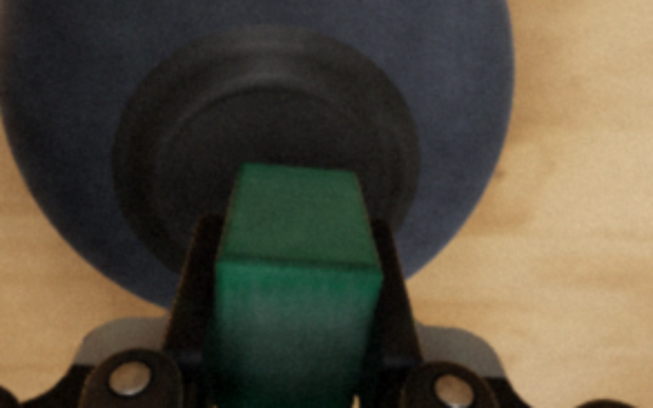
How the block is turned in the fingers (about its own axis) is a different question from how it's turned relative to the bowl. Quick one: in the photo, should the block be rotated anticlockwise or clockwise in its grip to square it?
It should be rotated anticlockwise in its grip.

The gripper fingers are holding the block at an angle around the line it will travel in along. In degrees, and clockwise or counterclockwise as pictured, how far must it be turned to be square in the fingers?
2 degrees, counterclockwise

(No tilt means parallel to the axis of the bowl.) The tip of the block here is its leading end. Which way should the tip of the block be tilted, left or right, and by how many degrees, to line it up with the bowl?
Left, 4 degrees

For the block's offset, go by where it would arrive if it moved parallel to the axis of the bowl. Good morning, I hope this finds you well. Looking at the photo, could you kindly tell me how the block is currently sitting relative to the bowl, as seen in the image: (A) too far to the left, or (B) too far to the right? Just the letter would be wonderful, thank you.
B

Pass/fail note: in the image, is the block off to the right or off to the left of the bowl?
Off to the right

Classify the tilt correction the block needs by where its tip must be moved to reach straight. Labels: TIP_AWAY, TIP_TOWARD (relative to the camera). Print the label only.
TIP_TOWARD

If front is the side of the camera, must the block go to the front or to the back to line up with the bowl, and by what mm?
To the front, 2.2 mm.
